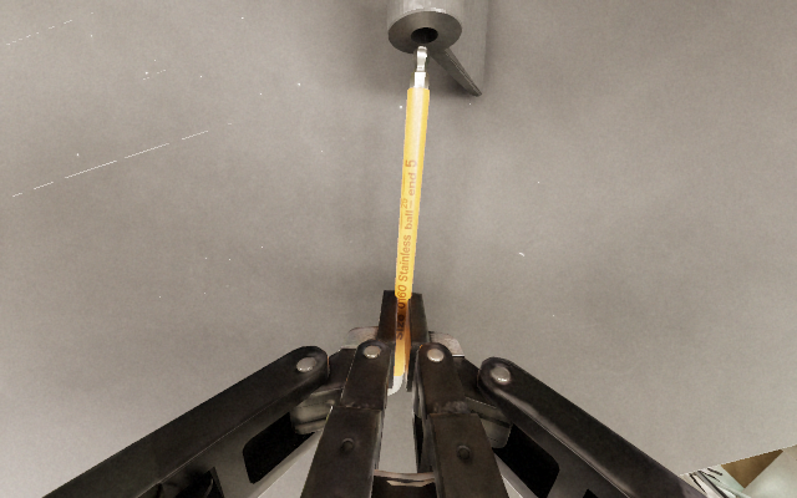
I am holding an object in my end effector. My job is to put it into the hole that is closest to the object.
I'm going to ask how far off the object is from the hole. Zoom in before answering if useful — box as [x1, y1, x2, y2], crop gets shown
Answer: [350, 0, 510, 160]
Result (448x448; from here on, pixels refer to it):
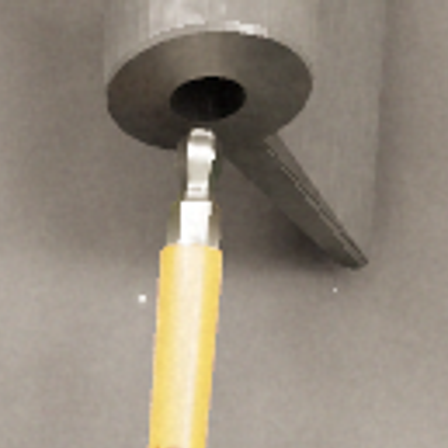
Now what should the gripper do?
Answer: Tilt the object's back end 5° right and 7° toward the camera, pivoting on its leading end. Move the object 1 mm right and 2 mm toward the camera. Then push it straight in.
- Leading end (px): [201, 135]
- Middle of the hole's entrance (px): [207, 100]
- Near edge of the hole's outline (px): [207, 76]
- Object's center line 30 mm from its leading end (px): [180, 410]
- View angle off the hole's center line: 64°
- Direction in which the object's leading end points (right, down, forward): [0.06, -0.93, -0.36]
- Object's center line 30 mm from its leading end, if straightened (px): [198, 407]
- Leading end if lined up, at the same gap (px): [207, 125]
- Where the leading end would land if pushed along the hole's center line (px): [201, 110]
